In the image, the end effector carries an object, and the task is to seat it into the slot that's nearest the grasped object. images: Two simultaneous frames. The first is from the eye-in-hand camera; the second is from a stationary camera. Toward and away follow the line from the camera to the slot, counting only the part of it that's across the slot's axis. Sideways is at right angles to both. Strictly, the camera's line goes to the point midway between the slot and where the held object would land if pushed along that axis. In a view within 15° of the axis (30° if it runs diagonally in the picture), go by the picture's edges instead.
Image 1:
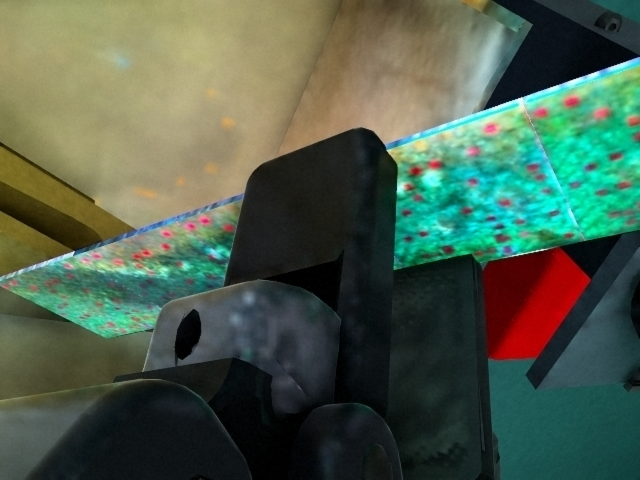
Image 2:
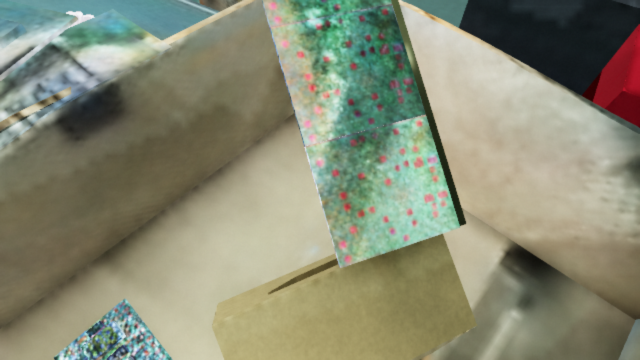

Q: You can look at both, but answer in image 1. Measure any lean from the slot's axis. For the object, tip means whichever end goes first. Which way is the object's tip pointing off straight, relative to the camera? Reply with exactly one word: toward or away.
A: toward
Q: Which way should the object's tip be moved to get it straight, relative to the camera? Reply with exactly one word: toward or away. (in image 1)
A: away
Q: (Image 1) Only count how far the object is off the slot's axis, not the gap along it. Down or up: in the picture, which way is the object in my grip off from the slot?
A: down
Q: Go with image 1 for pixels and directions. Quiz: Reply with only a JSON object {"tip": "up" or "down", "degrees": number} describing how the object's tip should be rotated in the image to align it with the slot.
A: {"tip": "down", "degrees": 3}
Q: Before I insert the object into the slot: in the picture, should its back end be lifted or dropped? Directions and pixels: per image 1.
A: Lifted
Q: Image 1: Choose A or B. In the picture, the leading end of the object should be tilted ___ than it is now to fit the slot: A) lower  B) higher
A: A
